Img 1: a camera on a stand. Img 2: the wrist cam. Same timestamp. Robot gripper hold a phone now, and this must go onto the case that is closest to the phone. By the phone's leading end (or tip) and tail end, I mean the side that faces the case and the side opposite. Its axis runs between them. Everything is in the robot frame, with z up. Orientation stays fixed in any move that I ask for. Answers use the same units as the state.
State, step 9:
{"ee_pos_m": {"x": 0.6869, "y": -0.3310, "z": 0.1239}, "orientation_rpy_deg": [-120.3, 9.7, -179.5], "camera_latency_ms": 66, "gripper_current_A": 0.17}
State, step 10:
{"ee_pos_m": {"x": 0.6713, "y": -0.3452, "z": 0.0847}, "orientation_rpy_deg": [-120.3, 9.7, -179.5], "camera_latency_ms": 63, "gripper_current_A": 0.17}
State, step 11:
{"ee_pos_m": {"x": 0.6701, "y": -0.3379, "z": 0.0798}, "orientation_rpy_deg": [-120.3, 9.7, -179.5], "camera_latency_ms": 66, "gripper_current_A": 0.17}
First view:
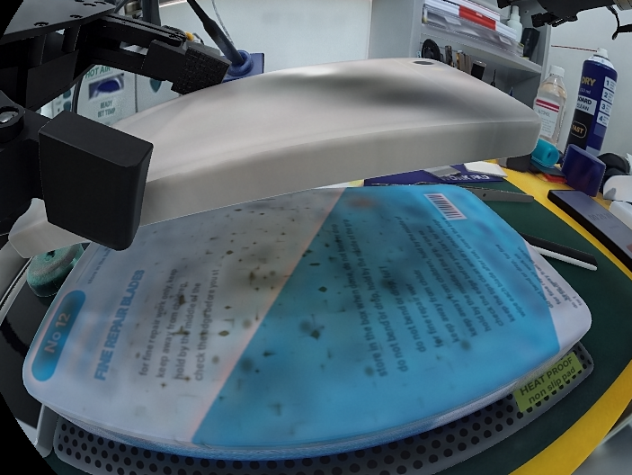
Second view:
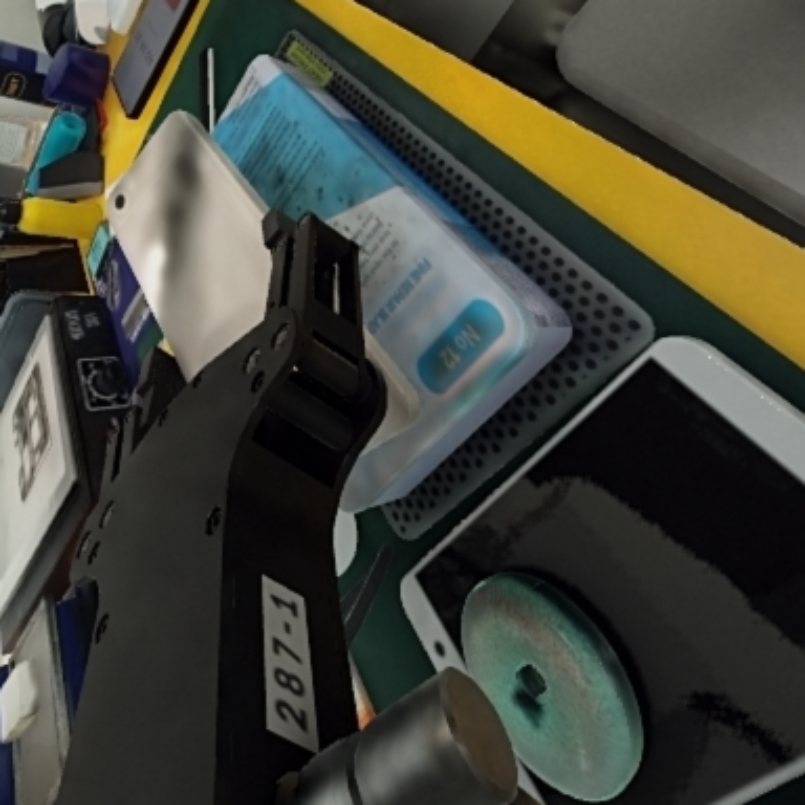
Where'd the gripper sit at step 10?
{"x": 0.6713, "y": -0.3452, "z": 0.0847}
